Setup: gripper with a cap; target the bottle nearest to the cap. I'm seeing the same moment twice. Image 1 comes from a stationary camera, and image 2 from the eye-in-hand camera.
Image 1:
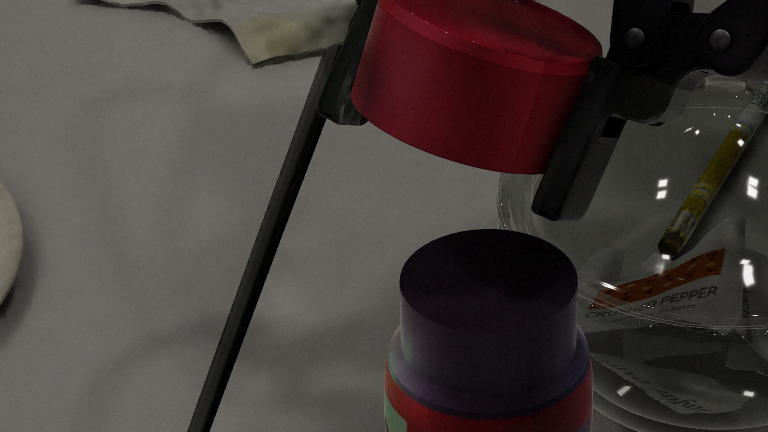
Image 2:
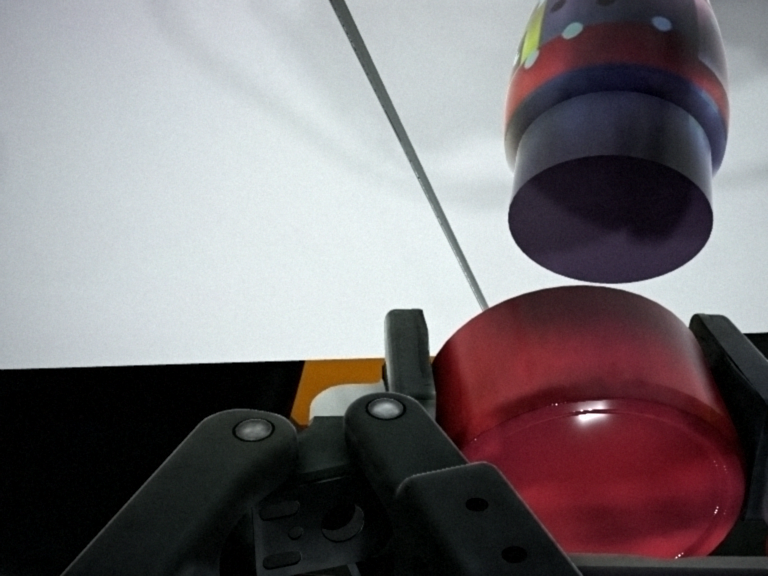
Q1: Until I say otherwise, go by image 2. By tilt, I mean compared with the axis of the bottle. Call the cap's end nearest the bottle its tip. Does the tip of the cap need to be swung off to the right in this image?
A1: Yes.

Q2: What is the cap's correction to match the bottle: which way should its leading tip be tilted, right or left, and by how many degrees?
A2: Right, 11 degrees

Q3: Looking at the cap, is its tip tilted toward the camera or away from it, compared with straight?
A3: away

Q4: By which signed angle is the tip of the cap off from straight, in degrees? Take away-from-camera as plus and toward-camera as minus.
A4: +19°

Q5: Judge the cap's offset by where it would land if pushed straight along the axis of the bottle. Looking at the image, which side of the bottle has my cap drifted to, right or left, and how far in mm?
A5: Left, 6 mm
